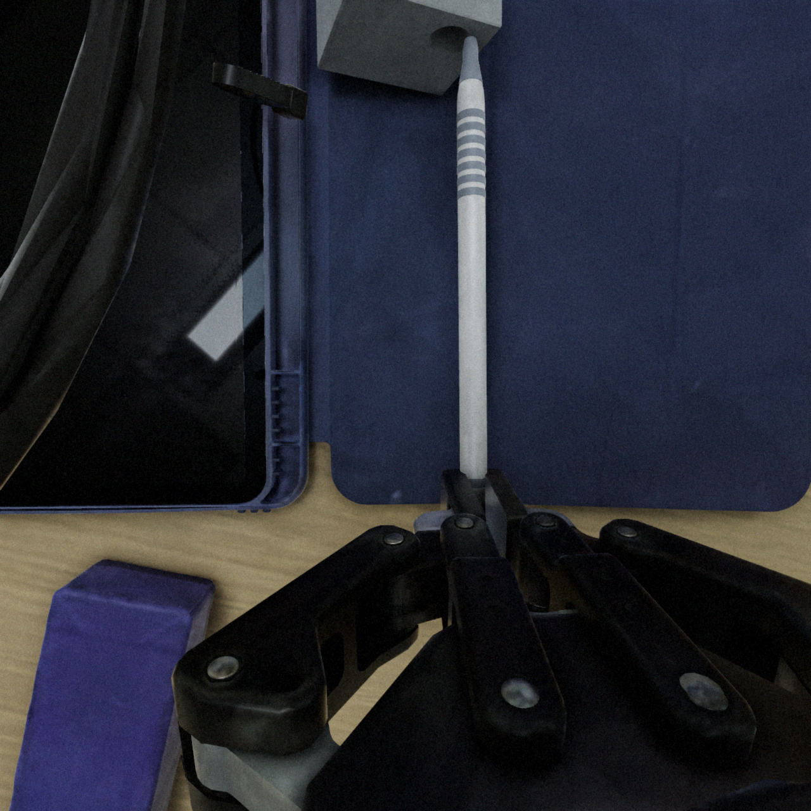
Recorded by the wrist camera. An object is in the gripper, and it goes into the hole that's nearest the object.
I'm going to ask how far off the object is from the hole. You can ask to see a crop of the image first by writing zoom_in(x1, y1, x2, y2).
zoom_in(390, 0, 570, 180)
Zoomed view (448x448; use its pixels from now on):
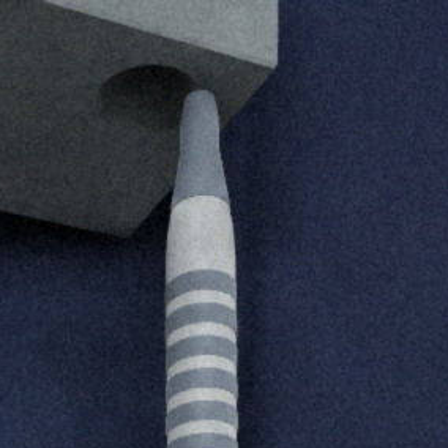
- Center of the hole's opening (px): (147, 100)
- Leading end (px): (199, 95)
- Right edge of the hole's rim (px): (200, 96)
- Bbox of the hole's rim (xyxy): [94, 64, 199, 133]
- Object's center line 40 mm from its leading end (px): (202, 414)
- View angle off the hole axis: 58°
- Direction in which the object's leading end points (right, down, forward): [-0.02, -1.00, -0.04]
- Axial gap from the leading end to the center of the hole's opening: 2.0 mm
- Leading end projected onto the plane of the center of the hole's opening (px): (199, 79)
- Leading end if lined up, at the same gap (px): (147, 116)
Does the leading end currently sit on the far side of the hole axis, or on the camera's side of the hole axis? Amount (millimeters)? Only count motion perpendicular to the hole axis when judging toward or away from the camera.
Camera's side, 3.4 mm
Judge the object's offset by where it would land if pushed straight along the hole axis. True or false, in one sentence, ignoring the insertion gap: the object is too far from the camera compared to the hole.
False, it is not too far from the camera.
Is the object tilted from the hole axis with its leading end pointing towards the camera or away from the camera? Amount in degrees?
Away, 2°
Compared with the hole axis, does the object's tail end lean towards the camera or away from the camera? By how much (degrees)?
Towards, 2°
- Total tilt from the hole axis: 2°
